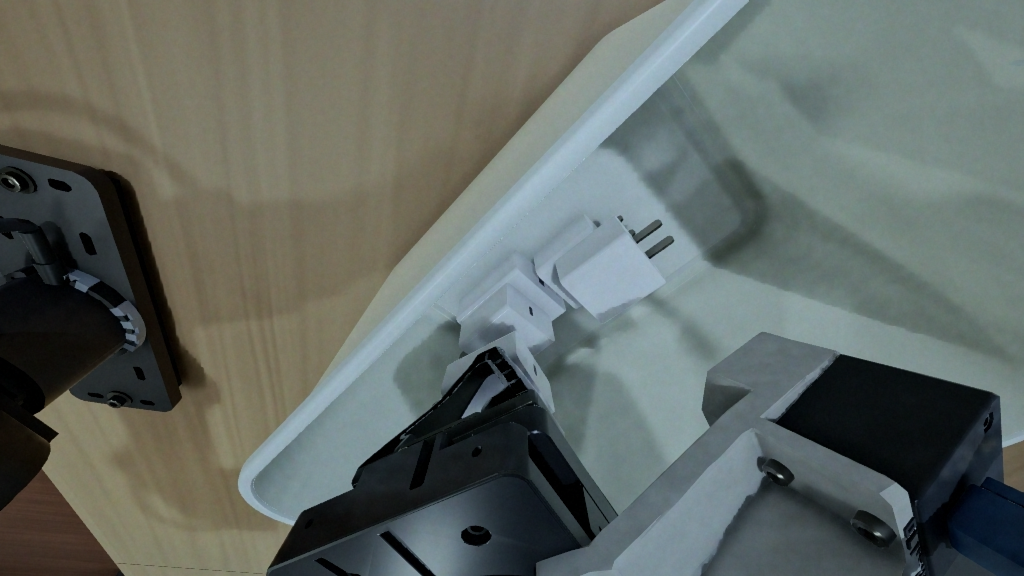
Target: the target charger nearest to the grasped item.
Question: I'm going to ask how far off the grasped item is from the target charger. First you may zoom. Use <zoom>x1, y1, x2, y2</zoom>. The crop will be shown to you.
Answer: <zoom>410, 270, 580, 440</zoom>
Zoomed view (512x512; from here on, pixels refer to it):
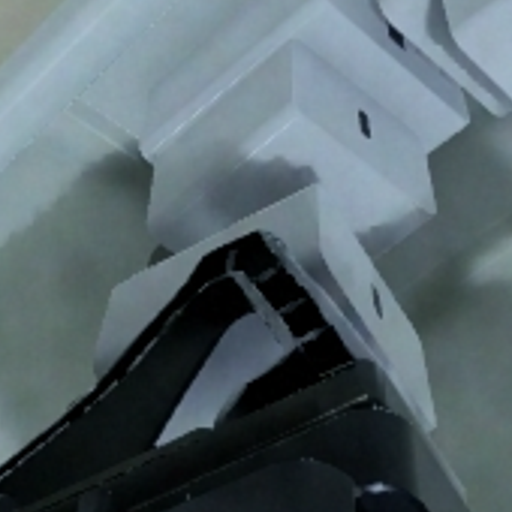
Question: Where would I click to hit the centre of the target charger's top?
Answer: (291, 228)
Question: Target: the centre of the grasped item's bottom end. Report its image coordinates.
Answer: (269, 310)
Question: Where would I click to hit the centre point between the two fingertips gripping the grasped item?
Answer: (304, 345)
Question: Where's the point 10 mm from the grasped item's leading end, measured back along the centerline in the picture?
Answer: (268, 344)
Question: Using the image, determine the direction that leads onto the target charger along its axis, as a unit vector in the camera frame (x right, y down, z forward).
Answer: [-0.03, -0.55, 0.83]
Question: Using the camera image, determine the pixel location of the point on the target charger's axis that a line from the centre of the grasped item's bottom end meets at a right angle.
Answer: (292, 304)
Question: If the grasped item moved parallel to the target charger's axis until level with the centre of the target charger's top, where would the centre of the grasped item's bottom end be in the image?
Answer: (269, 234)
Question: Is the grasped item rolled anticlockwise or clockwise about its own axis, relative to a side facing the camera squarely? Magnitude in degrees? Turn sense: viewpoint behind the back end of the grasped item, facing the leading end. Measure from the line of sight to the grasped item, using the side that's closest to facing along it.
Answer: 32° anticlockwise
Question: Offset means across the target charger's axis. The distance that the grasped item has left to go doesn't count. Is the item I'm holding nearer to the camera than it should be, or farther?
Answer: It's farther than it should be.
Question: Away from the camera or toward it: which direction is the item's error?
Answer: Away from the camera.
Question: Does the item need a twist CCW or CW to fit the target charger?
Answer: It needs a 16° twist CCW.
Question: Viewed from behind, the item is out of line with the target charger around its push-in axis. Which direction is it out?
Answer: Clockwise
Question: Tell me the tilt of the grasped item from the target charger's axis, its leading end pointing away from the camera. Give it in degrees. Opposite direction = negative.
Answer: +13
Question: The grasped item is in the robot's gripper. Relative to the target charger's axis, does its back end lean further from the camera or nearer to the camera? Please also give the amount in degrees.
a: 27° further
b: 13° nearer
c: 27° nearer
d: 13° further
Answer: b
